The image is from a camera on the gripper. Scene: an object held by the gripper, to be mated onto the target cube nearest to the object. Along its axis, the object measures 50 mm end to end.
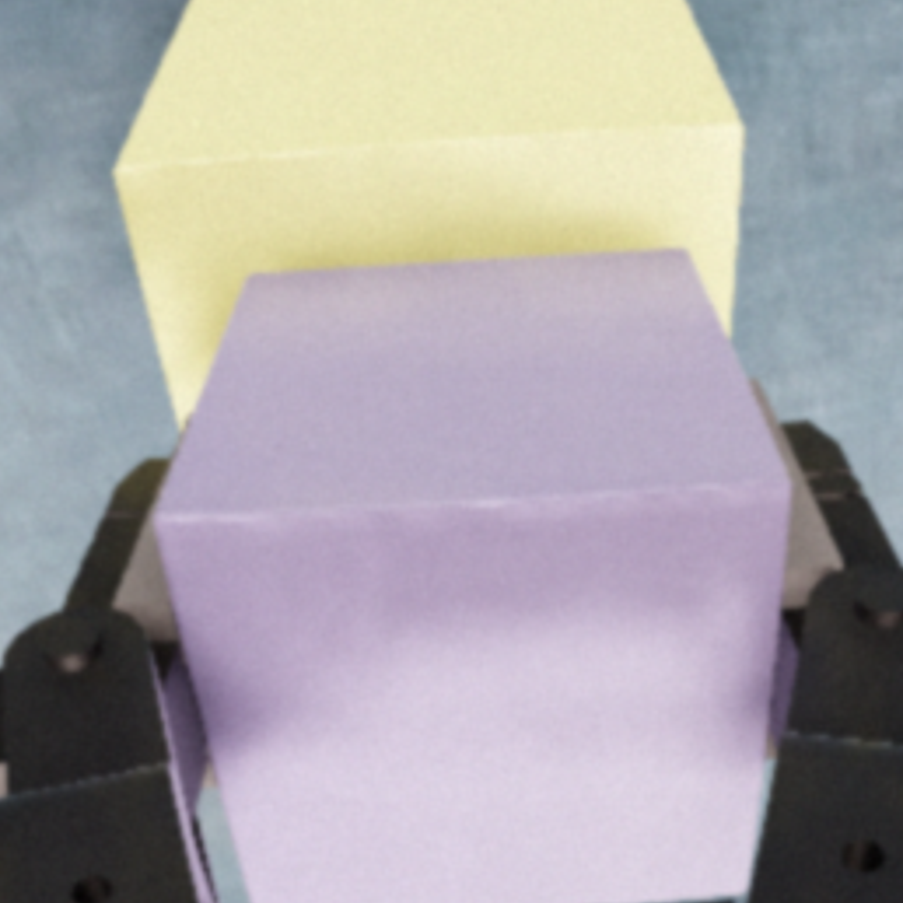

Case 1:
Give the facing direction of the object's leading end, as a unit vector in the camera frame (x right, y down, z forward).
[-0.01, -0.42, 0.91]
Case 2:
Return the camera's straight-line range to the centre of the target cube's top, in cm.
15.4 cm
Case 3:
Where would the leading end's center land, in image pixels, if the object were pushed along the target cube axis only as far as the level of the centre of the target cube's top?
[477, 411]
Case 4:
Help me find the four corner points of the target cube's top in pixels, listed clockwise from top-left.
[108, 168], [748, 123], [711, 564], [224, 593]
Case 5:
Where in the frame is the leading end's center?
[479, 450]
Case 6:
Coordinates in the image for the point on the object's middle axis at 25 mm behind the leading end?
[482, 573]
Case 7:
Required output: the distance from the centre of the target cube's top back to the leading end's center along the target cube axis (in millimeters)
7.3
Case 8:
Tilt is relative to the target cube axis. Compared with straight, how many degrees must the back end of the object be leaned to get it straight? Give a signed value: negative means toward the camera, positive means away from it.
+12°
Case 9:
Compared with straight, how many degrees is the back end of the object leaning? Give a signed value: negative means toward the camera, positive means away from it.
-12°
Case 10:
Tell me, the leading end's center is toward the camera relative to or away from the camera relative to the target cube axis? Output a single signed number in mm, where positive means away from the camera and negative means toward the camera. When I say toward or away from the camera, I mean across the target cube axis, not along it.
3.0
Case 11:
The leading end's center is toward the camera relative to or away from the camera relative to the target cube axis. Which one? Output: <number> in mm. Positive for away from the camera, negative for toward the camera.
3.0
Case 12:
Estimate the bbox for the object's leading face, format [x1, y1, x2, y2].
[246, 245, 688, 622]
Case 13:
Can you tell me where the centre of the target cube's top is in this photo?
[448, 394]
